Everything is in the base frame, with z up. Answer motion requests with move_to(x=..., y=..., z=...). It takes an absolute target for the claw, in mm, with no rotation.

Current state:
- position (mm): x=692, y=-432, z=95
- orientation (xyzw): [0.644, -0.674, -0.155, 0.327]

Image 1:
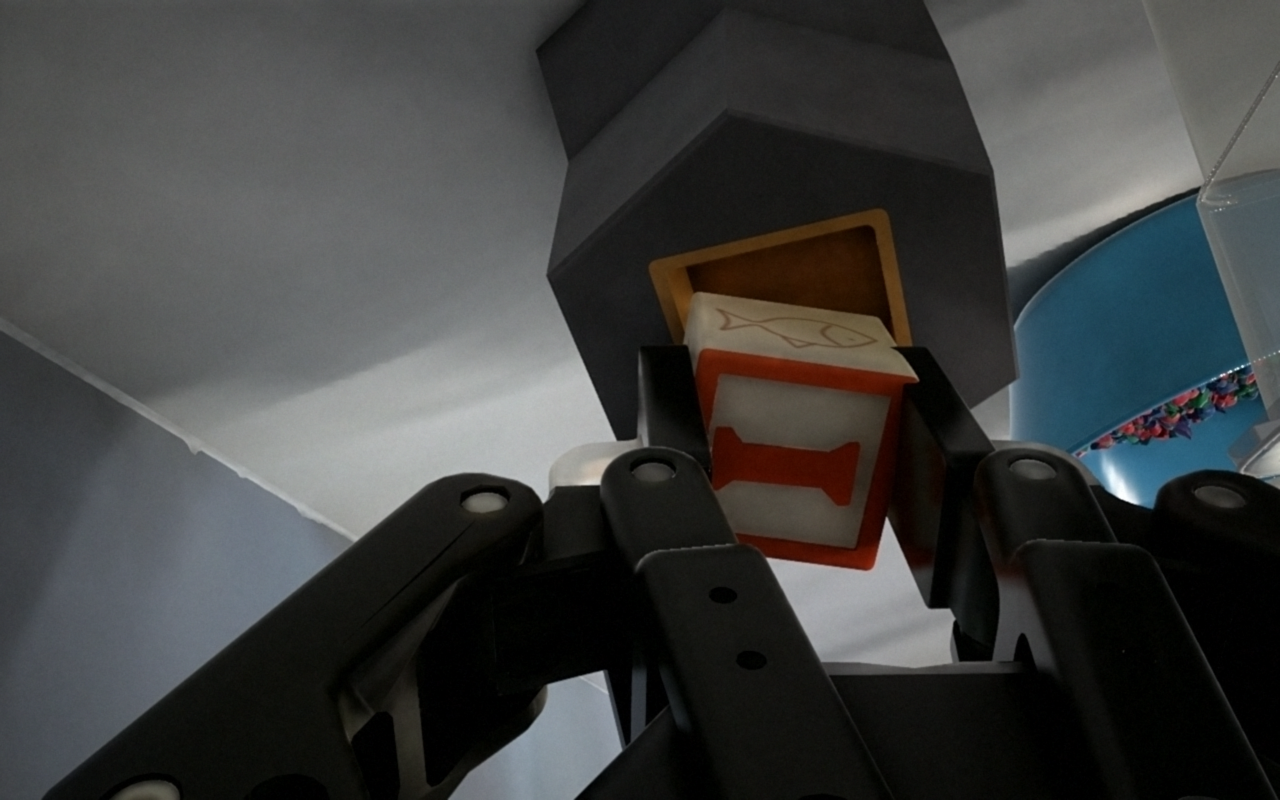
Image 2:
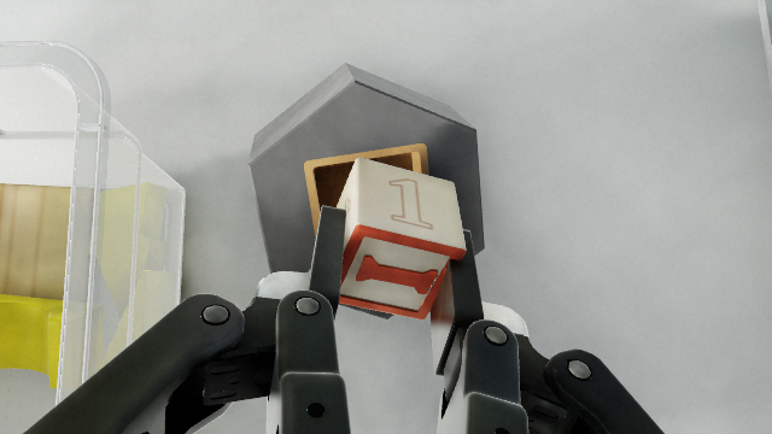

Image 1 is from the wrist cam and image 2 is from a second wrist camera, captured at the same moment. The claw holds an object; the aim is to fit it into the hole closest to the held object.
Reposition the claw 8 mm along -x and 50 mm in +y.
move_to(x=684, y=-382, z=95)
